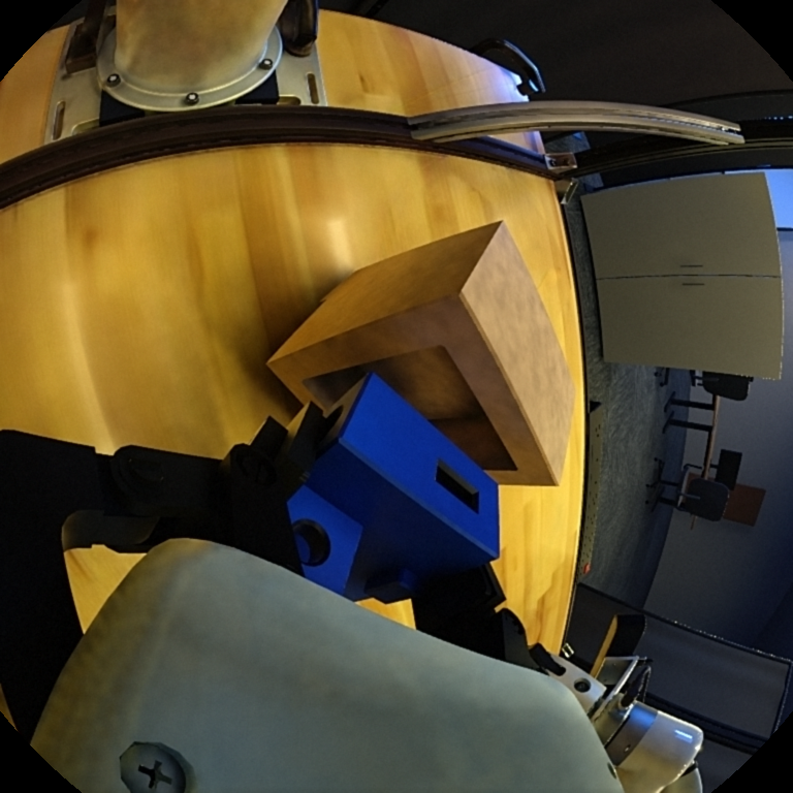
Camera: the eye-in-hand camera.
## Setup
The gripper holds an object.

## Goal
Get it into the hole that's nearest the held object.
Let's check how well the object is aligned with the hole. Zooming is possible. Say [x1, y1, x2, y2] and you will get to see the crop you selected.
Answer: [220, 300, 590, 670]
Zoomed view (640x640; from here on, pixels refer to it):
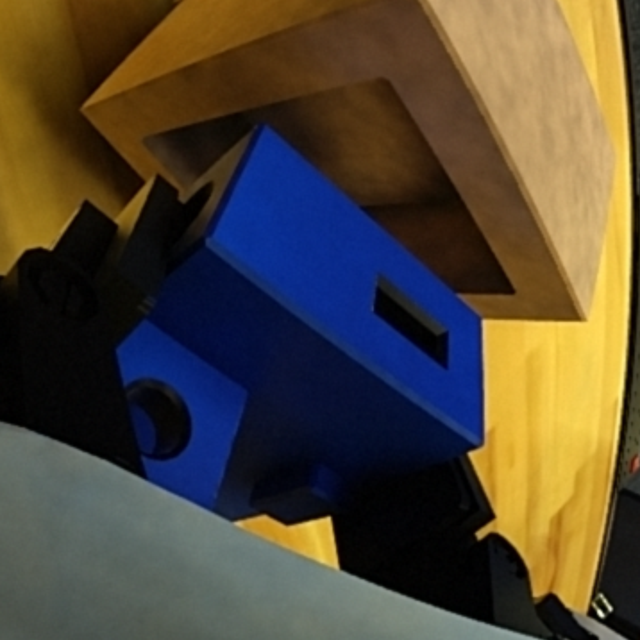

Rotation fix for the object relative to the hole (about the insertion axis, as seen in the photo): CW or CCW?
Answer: CW

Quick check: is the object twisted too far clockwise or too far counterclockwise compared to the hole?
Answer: counterclockwise

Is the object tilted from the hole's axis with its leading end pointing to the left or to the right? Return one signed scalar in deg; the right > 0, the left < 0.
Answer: -8

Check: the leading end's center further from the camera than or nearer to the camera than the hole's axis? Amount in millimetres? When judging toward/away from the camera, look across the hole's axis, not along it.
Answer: 1 mm further

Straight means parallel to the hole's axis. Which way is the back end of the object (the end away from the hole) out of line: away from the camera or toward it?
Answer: Toward it

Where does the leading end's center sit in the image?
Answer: [255, 313]

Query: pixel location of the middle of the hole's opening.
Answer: [314, 213]

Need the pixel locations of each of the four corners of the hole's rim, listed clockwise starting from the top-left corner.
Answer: [137, 138], [386, 75], [517, 294], [276, 286]

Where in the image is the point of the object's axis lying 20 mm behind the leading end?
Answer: [231, 384]

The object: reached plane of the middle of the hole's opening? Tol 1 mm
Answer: No

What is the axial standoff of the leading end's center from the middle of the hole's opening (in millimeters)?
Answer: 30

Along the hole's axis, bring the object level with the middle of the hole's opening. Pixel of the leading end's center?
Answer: [312, 213]
